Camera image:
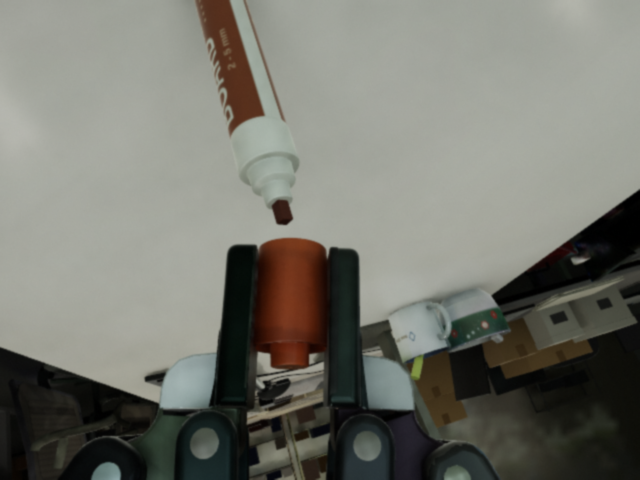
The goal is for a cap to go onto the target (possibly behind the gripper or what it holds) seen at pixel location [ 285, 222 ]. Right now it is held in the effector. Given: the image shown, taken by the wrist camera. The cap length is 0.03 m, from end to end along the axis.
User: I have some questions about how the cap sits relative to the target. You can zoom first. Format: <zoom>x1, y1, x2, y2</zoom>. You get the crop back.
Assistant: <zoom>250, 160, 420, 330</zoom>
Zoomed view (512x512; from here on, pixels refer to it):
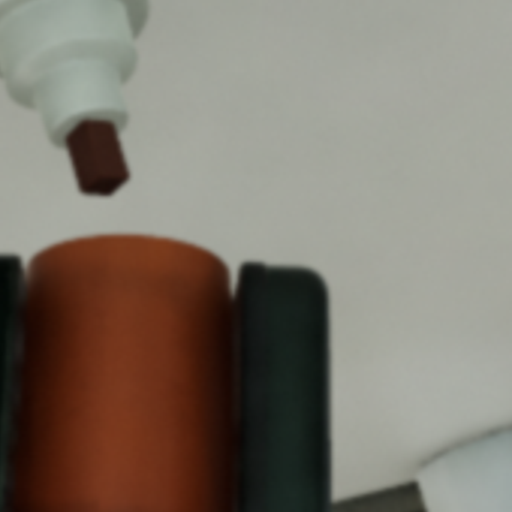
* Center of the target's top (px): (105, 187)
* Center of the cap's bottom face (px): (128, 272)
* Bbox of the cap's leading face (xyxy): [24, 232, 231, 307]
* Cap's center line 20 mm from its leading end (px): (122, 497)
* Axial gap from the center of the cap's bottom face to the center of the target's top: 8.5 mm
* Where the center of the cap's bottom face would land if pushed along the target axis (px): (103, 189)
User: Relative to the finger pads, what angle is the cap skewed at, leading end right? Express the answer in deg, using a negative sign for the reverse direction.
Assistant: -1
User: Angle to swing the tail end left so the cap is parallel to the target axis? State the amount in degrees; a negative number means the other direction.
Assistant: -16
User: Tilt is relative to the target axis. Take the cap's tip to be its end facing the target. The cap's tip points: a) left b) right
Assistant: b
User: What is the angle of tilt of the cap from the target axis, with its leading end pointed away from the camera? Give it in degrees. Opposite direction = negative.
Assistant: +1
